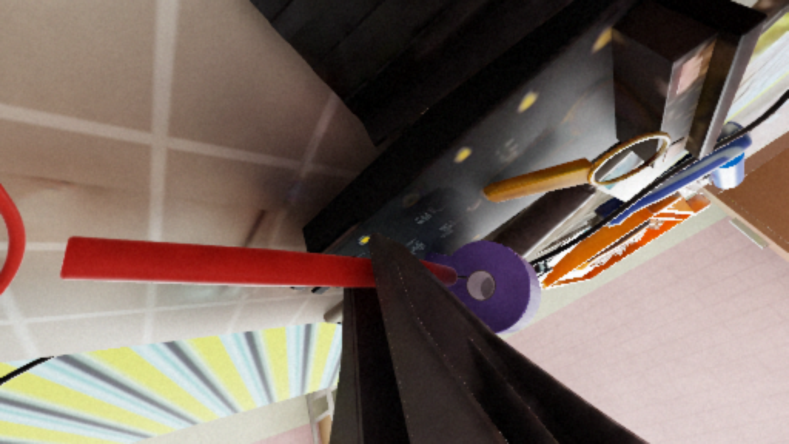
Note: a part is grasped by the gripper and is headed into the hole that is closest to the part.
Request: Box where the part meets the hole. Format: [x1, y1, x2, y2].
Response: [400, 220, 560, 380]
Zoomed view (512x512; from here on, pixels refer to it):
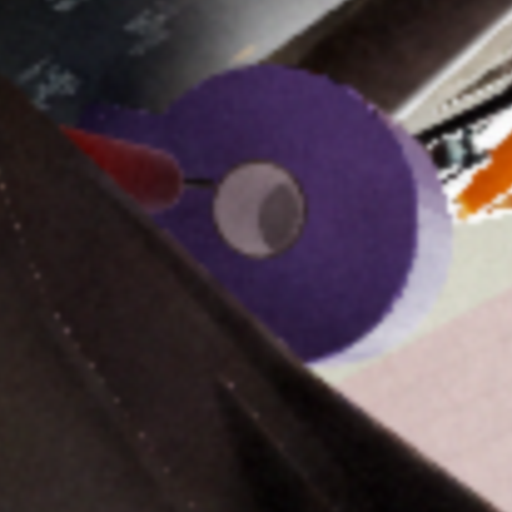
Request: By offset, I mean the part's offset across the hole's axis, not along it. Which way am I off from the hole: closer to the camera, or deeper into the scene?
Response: Deeper into the scene.
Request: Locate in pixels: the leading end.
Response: (214, 183)
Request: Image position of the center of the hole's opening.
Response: (257, 208)
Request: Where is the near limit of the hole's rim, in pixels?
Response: (301, 222)
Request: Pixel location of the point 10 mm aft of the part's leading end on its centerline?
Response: (173, 181)
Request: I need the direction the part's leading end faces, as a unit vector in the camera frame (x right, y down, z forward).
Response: [0.66, 0.16, 0.73]
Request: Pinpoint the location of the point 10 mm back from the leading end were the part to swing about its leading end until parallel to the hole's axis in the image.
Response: (180, 173)
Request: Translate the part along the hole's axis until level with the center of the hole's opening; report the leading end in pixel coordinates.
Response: (220, 185)
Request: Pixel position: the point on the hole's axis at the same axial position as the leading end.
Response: (252, 207)
